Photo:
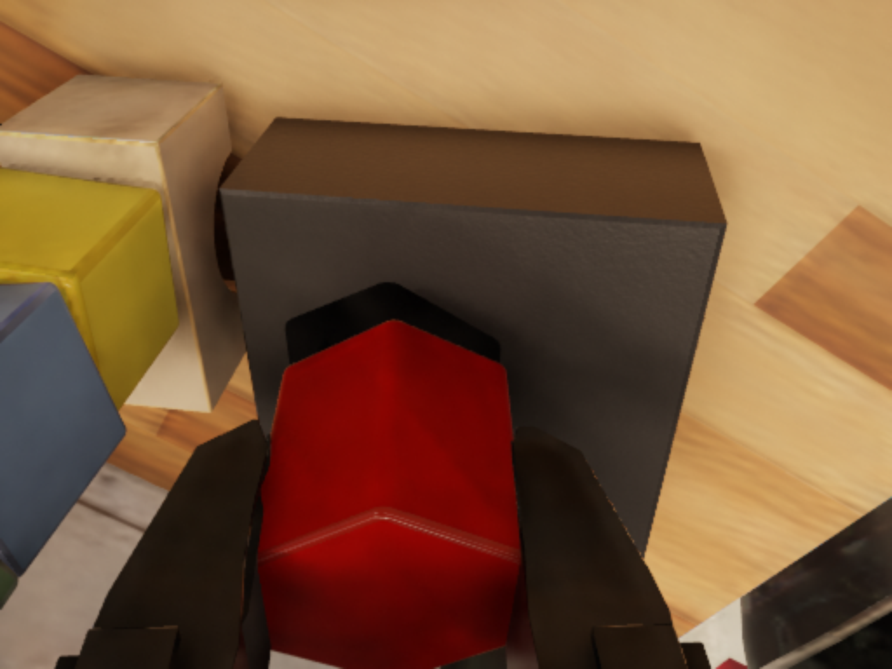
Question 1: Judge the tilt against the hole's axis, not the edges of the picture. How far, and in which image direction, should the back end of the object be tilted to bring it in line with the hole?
10.2° to the left
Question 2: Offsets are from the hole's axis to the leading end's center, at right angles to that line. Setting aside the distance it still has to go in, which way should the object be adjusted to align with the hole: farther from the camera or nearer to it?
Farther
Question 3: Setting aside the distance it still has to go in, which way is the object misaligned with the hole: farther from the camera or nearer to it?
Nearer
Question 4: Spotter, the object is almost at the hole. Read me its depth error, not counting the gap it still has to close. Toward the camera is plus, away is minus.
+1.2 mm
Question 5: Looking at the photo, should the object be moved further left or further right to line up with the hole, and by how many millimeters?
Further left, 2.1 mm
